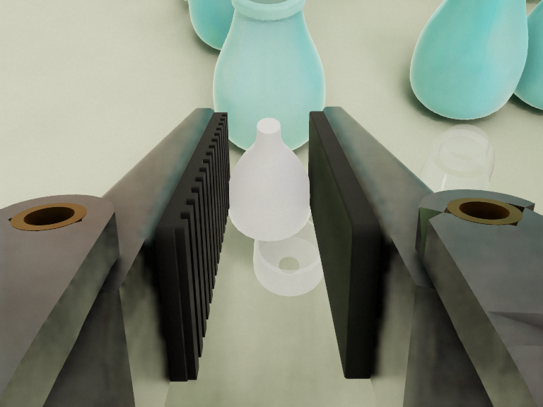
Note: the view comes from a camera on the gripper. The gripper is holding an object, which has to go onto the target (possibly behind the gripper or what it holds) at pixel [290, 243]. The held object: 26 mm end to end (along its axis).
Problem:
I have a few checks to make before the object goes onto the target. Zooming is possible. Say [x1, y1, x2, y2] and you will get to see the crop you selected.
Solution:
[120, 70, 420, 370]
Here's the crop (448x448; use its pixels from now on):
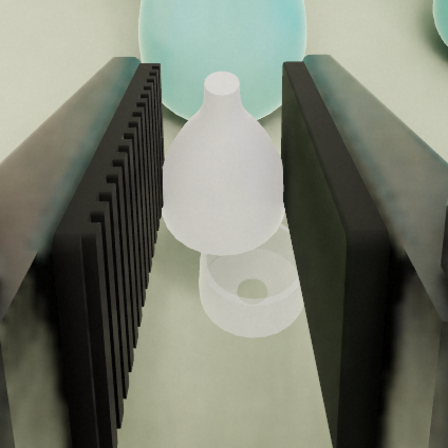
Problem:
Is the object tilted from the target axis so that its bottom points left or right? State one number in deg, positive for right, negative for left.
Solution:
0
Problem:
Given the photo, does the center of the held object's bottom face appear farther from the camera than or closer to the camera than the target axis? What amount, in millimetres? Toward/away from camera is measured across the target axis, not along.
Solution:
closer, 2 mm
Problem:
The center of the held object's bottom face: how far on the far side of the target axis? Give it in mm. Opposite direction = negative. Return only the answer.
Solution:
-2
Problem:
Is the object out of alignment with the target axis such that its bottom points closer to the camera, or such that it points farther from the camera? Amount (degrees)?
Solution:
farther, 1°
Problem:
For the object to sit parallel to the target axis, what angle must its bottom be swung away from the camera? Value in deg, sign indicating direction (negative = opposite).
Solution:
-1
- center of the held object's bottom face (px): (223, 204)
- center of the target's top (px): (253, 258)
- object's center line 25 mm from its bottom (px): (222, 88)
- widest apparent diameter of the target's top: 108 px
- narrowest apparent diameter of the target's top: 88 px
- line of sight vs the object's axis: 38°
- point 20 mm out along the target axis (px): (257, 185)
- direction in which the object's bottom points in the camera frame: [0.00, 0.62, 0.78]
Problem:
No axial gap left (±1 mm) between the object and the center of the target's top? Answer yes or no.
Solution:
no
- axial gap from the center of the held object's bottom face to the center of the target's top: 18 mm
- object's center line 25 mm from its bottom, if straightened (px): (222, 86)
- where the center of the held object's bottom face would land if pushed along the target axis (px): (223, 269)
